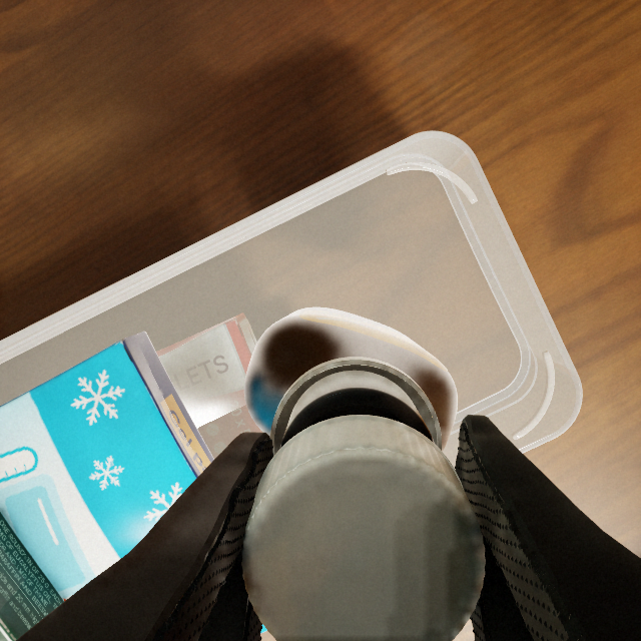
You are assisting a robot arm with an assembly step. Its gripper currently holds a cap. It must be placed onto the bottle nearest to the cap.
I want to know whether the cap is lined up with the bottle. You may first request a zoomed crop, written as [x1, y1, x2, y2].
[190, 280, 550, 640]
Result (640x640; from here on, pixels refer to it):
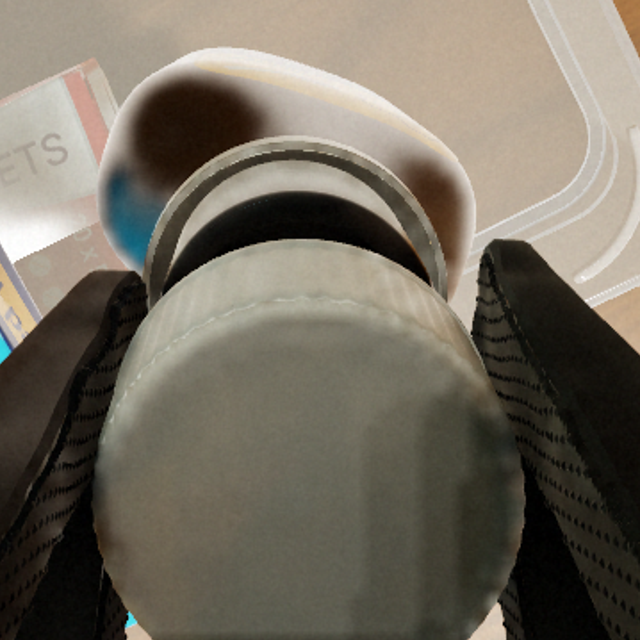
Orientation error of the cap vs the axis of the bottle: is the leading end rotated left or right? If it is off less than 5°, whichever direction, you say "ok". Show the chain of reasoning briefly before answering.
Leading end at (301, 423)
10 mm back along its center line: (305, 483)
If it were straight, that would be at (306, 477)
The difference has a component of 1.3 px left
At about 13.97 px/mm, that's 1.3 / 13.97 = 0.1 mm
Its tail end leans asin(0.1 / 10) = 1° that way, so its leading end points right
Answer: ok
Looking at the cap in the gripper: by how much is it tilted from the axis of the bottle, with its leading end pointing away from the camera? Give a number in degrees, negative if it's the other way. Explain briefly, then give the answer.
If it were straight, the cap would be seen about 22° from end-on
It's seen about 24° from end-on
Its tail end leans 24 - 22 = 2° away from the camera, so its leading end points toward the camera
Answer: -2
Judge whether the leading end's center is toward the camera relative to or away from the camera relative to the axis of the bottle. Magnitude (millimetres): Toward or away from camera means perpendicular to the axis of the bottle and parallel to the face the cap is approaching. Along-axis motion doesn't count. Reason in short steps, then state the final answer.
Leading end at (301, 423), bottle at (298, 332)
Gap along the axis ≈ 7.2 mm
Pushed straight on, it lands at (298, 390)
Its miss has a component of 58.6 px away from the camera
Scale that way ≈ 11.26 px/mm
Offset = 58.6 / 11.26 = 5.2 mm
Answer: 5.2 mm away
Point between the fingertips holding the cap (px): (306, 309)
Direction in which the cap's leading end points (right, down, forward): [0.03, -0.12, 0.99]
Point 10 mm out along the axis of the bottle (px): (302, 371)
